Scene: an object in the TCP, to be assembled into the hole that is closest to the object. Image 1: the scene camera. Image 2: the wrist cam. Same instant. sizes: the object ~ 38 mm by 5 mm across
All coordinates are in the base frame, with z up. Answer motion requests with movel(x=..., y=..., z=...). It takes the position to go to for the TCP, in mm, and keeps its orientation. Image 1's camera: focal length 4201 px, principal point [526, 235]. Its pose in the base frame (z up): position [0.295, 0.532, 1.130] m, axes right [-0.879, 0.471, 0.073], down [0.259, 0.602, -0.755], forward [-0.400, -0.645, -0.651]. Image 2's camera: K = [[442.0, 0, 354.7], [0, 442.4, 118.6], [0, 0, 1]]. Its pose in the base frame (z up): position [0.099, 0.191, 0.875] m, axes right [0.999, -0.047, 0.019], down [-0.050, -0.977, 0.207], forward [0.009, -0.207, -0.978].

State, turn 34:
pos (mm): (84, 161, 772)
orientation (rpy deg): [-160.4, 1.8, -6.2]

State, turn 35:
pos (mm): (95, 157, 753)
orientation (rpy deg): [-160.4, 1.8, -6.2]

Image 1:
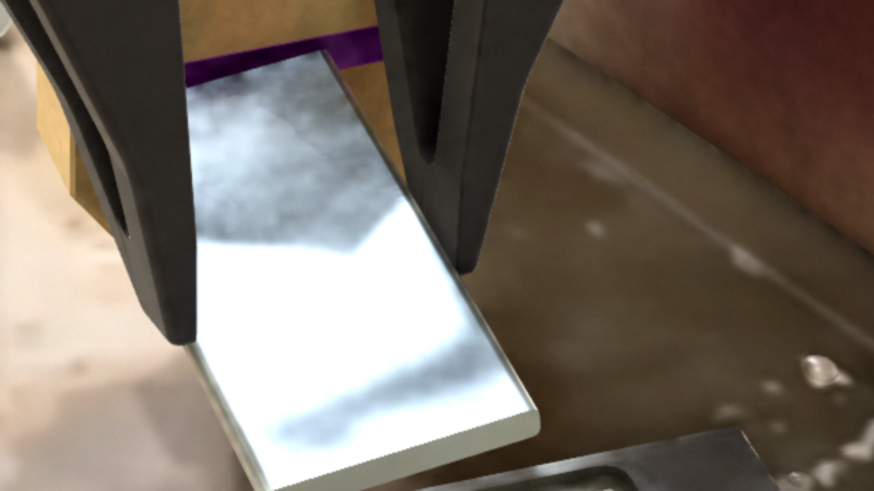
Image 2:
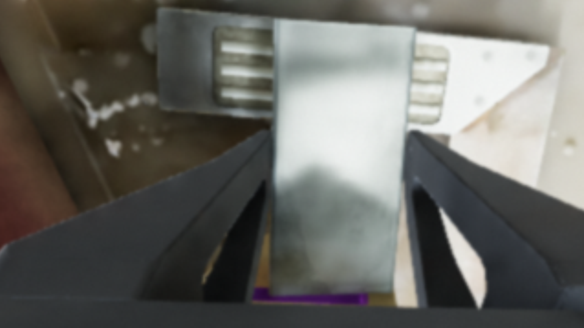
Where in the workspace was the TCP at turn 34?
(84, 161, 772)
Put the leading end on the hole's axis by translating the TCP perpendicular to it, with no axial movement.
movel(x=85, y=158, z=756)
